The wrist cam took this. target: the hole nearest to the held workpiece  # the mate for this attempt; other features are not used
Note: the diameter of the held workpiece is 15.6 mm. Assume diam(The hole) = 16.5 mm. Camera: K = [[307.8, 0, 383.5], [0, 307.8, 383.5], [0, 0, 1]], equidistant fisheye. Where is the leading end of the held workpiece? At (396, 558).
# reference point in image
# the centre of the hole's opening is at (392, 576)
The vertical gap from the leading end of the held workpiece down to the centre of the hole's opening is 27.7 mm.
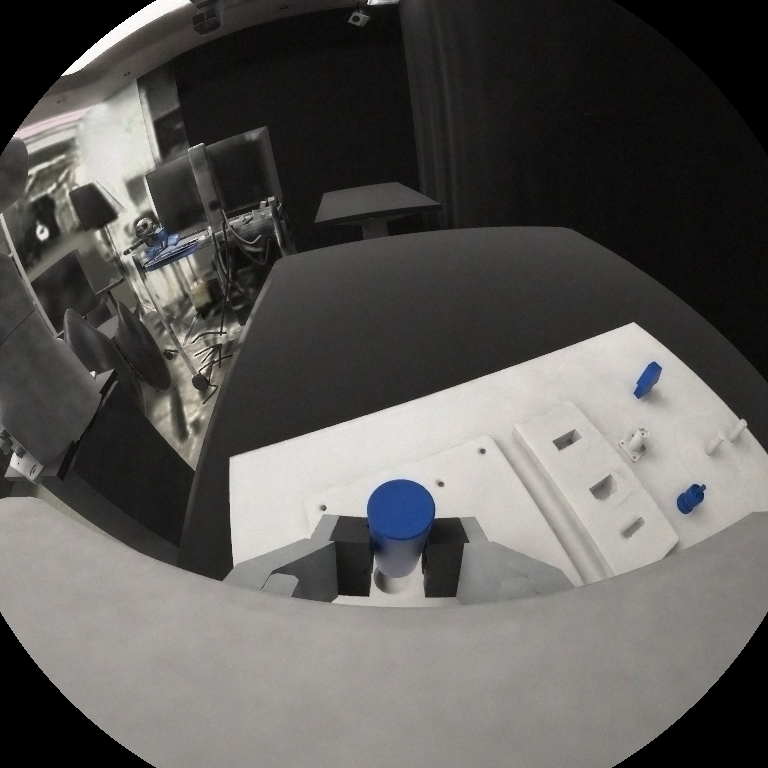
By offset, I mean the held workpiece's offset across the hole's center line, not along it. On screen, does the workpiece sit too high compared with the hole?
Yes

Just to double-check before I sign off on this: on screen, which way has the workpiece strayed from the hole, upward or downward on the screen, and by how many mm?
Upward, 1.7 mm

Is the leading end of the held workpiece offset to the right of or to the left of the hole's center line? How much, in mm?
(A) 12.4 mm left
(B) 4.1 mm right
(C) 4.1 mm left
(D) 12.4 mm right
B

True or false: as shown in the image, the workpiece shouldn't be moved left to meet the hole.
False

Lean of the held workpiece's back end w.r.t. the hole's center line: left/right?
Right

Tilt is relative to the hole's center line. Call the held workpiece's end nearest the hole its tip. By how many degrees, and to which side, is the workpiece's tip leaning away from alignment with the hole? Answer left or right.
6 degrees, left
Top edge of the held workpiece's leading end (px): (396, 538)
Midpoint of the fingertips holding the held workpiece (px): (398, 536)
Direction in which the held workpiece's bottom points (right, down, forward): [0.01, 0.72, 0.69]
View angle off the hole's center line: 12 degrees
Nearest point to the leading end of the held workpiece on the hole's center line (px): (385, 563)
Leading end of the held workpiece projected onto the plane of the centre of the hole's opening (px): (401, 572)
